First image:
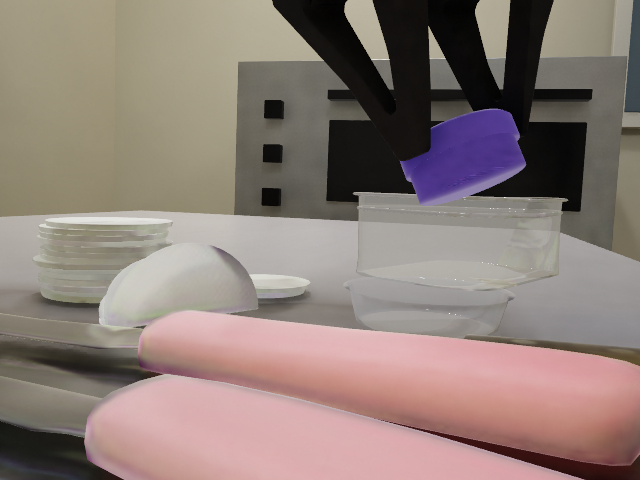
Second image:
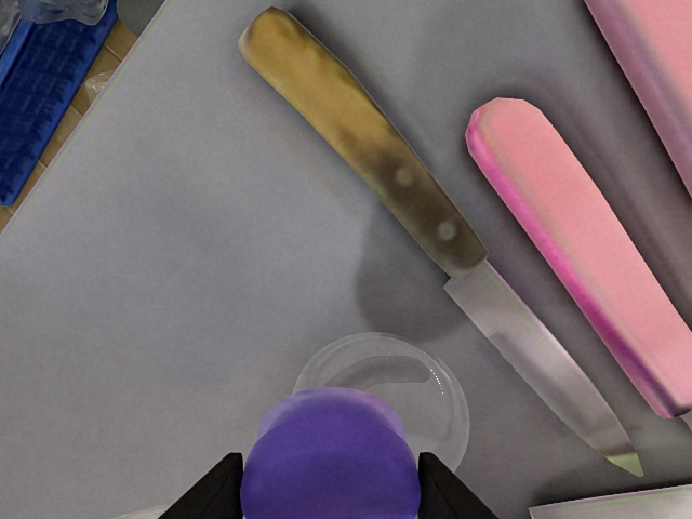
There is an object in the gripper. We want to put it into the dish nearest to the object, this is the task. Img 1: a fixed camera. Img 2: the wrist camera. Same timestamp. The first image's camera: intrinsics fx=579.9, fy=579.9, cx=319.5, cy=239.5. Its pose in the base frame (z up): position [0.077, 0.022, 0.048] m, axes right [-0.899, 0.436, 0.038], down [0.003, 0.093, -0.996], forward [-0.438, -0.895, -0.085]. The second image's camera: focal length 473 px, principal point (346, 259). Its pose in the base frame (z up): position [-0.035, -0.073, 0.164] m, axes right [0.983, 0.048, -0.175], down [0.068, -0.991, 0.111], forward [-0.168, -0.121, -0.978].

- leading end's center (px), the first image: (472, 184)
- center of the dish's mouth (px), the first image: (427, 289)
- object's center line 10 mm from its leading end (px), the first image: (461, 158)
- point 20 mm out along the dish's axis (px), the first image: (430, 233)
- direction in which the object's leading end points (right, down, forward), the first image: [0.31, 0.93, -0.18]
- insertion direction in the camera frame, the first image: [-0.04, 1.00, 0.08]
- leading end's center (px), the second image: (331, 440)
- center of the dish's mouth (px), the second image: (377, 419)
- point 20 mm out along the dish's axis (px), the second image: (369, 449)
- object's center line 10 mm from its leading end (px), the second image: (330, 474)
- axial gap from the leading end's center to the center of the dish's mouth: 37.6 mm
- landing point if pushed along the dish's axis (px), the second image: (354, 385)
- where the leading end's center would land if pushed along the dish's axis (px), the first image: (465, 293)
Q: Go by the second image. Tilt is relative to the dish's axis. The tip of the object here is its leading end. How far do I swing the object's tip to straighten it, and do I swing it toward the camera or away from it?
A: 19.7°, away from the camera
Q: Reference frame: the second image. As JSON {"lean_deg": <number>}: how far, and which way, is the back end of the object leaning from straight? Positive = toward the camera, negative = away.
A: {"lean_deg": -19.7}
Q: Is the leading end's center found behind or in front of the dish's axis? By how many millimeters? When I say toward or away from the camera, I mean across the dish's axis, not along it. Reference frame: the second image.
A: 8.6 mm in front
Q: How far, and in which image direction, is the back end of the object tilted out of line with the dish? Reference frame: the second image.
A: 16.3° to the right
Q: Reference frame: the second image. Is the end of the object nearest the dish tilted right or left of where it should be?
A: left
